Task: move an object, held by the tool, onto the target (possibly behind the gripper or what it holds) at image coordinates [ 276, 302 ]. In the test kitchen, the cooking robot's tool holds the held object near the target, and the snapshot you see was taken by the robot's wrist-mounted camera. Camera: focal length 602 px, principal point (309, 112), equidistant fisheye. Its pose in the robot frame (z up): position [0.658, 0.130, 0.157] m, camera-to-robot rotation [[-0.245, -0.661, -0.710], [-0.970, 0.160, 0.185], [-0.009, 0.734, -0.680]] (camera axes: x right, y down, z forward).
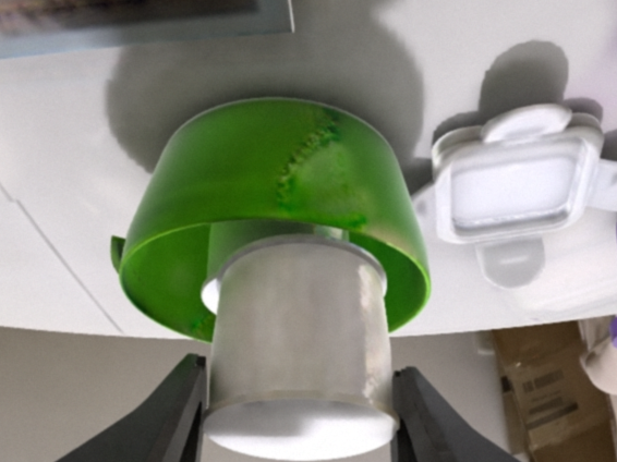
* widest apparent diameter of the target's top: 152 px
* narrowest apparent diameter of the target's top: 63 px
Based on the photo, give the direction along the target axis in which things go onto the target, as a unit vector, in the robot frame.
[0.00, 0.00, -1.00]
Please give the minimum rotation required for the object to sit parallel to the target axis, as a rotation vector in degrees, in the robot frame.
[-2, -7, 0]
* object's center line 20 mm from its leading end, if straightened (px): (300, 349)
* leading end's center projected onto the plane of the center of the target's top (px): (301, 272)
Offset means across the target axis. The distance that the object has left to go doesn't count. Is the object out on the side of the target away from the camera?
No
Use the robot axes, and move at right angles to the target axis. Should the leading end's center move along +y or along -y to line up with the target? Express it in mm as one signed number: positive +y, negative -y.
13.4
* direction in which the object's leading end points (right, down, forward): [0.00, -0.65, 0.76]
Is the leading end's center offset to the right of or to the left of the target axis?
right
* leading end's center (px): (301, 284)
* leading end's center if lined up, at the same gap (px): (276, 313)
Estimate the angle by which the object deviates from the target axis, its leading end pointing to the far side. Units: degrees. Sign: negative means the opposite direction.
7
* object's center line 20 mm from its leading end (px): (301, 345)
